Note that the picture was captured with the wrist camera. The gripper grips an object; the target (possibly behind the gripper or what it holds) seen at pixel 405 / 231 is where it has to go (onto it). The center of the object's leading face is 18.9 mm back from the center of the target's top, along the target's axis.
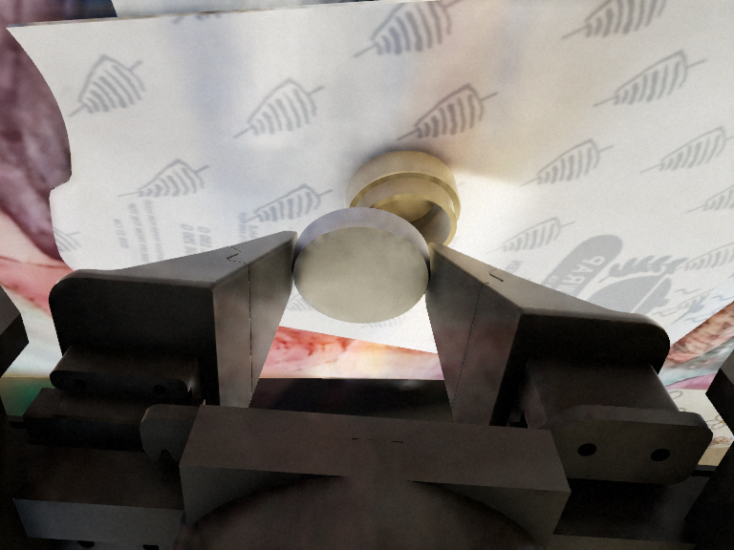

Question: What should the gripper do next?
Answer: Tilt the object's tail end 5° to the right and 7° further from the camera, pivoting on its leading end. Shift the object 14.6 mm to the right and 10.5 mm further from the camera. Then slide it straight on.
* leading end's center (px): [361, 259]
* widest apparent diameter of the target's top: 104 px
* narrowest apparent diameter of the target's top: 71 px
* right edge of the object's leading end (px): [429, 255]
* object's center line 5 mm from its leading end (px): [361, 271]
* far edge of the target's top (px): [408, 264]
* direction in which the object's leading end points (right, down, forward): [0.03, -0.70, 0.72]
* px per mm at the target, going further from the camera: 2.1
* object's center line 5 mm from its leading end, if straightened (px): [362, 272]
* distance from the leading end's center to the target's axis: 17.9 mm
